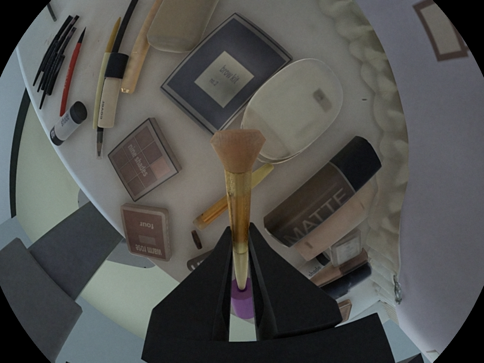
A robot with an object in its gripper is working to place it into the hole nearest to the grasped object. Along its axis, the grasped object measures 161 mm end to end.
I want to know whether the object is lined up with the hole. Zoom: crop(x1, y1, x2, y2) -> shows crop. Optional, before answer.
crop(200, 240, 300, 340)
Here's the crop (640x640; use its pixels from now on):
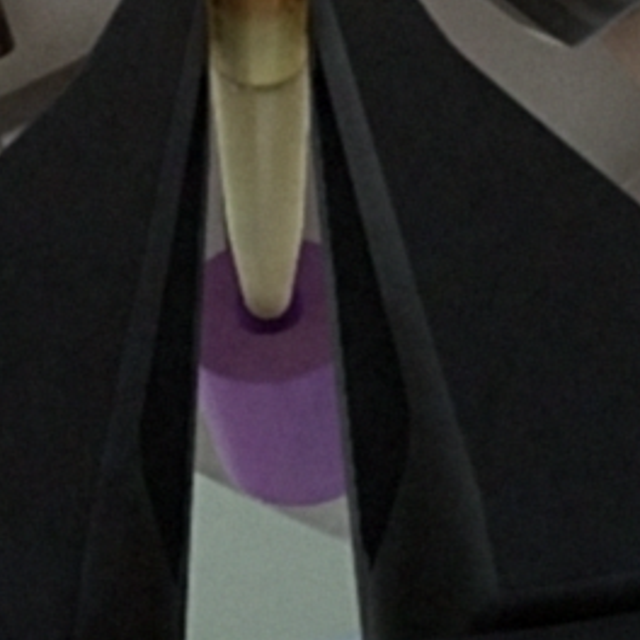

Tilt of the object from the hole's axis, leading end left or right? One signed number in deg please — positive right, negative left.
-3

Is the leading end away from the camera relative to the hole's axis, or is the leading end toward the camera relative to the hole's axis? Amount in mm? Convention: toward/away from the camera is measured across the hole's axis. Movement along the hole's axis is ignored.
0 mm

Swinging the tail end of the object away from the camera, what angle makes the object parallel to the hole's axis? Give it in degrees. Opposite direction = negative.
19

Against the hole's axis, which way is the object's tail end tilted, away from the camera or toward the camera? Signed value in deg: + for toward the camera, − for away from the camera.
19

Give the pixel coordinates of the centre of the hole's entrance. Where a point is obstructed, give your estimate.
[269, 306]

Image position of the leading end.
[267, 300]

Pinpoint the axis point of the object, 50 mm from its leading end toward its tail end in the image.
[257, 168]

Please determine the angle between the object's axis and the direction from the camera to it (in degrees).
20°

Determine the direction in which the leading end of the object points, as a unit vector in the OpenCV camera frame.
[0.03, 0.80, 0.59]

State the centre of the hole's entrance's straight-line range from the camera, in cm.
20.1 cm

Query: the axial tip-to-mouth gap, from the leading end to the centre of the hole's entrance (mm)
2 mm

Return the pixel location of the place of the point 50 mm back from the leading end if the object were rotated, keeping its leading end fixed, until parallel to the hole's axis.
[214, 81]

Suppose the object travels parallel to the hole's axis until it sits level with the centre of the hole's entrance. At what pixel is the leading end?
[269, 306]
